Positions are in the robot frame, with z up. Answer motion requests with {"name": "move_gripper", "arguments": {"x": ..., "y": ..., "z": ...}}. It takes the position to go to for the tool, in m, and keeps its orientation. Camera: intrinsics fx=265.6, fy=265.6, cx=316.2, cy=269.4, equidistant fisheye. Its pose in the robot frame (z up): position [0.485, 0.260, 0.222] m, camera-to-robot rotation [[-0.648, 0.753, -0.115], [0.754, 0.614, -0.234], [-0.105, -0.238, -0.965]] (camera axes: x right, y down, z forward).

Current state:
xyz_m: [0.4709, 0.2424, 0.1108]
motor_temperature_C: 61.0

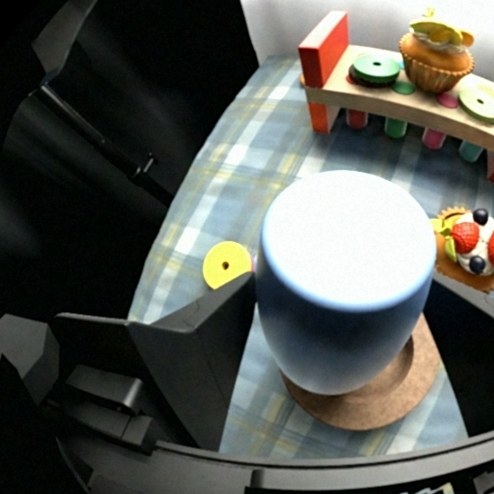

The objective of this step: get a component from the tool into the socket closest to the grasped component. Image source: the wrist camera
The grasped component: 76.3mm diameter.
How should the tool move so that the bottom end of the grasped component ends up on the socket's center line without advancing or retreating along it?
{"name": "move_gripper", "arguments": {"x": 0.4669, "y": 0.2654, "z": 0.1108}}
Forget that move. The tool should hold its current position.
{"name": "move_gripper", "arguments": {"x": 0.4709, "y": 0.2424, "z": 0.1108}}
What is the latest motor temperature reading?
61.0 C
